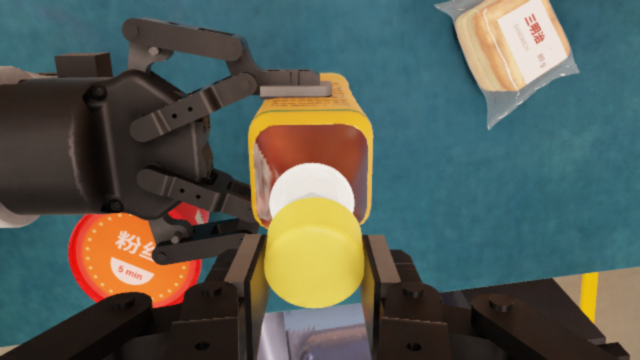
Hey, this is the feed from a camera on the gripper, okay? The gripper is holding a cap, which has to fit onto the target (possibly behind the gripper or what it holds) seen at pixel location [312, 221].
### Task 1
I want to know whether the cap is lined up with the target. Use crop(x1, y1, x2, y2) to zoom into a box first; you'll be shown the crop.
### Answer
crop(230, 120, 400, 290)
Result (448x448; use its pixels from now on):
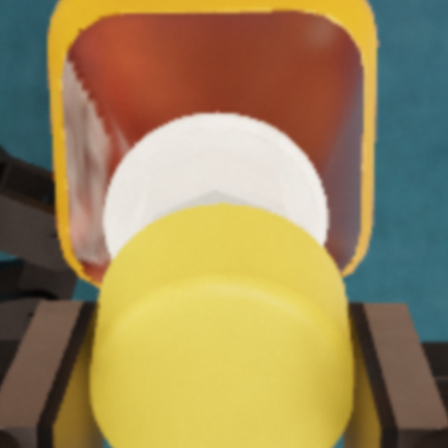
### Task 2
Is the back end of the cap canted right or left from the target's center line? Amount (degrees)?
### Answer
Left, 0.4°
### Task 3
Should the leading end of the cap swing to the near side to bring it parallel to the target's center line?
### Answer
No
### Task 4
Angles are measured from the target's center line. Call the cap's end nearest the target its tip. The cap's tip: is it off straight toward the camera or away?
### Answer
Toward, by 7.5°.
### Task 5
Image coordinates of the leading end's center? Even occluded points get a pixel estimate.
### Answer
[222, 311]
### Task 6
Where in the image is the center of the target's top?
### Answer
[216, 268]
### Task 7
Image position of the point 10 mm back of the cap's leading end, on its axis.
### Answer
[222, 358]
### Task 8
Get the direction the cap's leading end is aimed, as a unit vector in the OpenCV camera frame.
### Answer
[-0.01, -0.44, 0.90]
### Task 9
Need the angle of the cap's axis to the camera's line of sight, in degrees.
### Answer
33.1°
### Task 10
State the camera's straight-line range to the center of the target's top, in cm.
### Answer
17.7 cm
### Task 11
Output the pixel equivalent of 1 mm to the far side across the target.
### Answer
6.8
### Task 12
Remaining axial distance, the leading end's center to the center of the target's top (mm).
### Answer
13.4 mm
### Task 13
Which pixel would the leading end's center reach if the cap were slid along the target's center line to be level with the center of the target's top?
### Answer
[221, 268]
